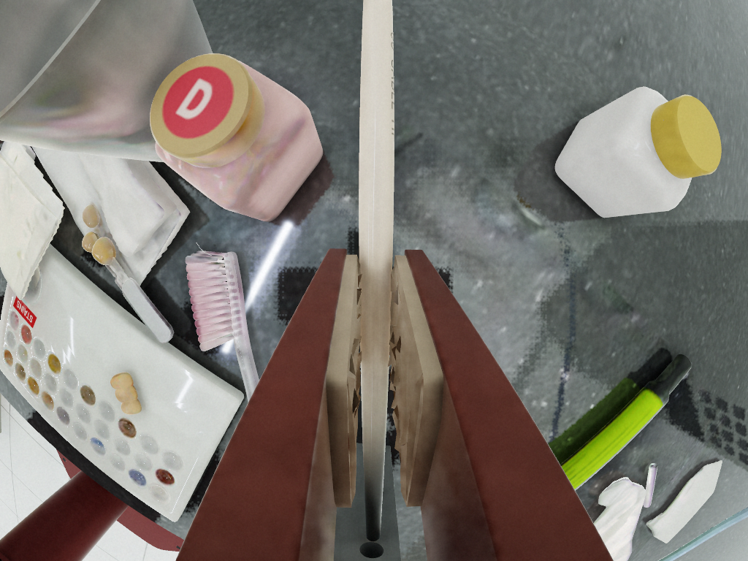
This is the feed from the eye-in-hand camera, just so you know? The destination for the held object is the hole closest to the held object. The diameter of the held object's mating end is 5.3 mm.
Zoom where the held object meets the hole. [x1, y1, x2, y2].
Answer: [310, 441, 430, 561]
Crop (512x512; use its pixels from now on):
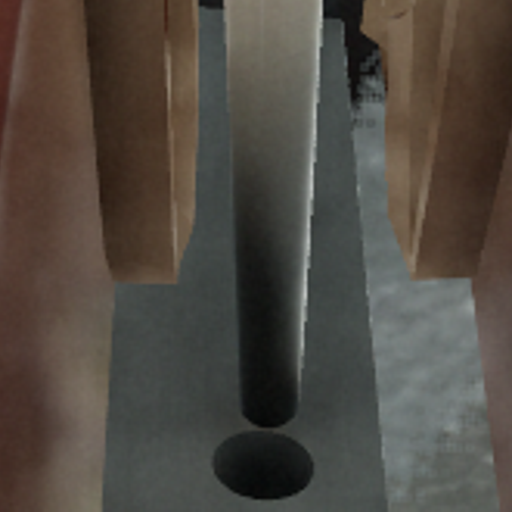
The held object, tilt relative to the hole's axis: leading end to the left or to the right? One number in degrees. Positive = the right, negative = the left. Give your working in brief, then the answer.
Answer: Leading end at (269, 416)
30 mm back along its center line: (272, 122)
If it were straight, that would be at (318, 79)
The difference has a component of 39.2 px to the left
At about 16.88 px/mm, that's 39.2 / 16.88 = 2.3 mm
Its tail end leans asin(2.3 / 30) = 4° that way, so its leading end points to the right
Answer: +4
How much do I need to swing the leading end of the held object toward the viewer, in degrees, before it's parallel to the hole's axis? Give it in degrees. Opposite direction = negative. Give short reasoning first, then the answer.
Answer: If it were straight, the held object would be seen about 45° from end-on
It's seen about 36° from end-on
Its tail end leans 45 - 36 = 9° toward the viewer, so its leading end points away from the viewer
Answer: +9
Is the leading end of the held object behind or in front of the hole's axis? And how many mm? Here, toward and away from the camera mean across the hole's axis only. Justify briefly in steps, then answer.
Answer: Leading end at (269, 416), hole at (263, 464)
Gap along the axis ≈ 0.3 mm
Pushed straight in, it lands at (268, 419)
Its miss has a component of 45.6 px away from the viewer
Scale that way ≈ 9.75 px/mm
Offset = 45.6 / 9.75 = 4.7 mm
Answer: Behind, 4.7 mm
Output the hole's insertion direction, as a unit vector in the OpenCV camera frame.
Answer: [-0.10, 0.99, 0.08]
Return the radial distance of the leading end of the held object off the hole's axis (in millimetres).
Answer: 4.7 mm
